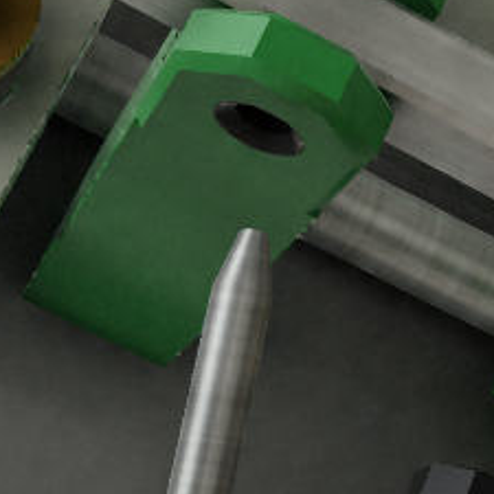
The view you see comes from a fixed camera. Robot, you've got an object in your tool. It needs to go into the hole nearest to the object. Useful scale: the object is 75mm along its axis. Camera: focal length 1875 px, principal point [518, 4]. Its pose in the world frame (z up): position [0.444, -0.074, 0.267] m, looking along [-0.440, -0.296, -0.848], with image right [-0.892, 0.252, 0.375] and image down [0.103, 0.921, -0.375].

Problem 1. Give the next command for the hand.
Tilt the object's rear end 13° left and 7° toward the camera, pivoting on its leading end. Shift the object 4.3 mm left and 8.5 mm away from the camera. Then push it straight in.

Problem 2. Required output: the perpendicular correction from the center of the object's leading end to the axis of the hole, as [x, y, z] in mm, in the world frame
[2.7, -2.1, -8.9]

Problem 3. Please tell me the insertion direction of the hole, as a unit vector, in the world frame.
[-0.61, -0.80, 0.00]

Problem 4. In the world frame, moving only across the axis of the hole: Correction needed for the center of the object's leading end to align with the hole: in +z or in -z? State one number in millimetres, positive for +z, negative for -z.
-8.9
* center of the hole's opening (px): [258, 129]
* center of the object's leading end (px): [254, 232]
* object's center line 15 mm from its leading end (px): [223, 383]
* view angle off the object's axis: 77°
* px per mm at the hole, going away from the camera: 3.7

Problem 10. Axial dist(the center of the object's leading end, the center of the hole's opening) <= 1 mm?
no
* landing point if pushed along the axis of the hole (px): [310, 117]
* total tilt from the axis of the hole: 15°
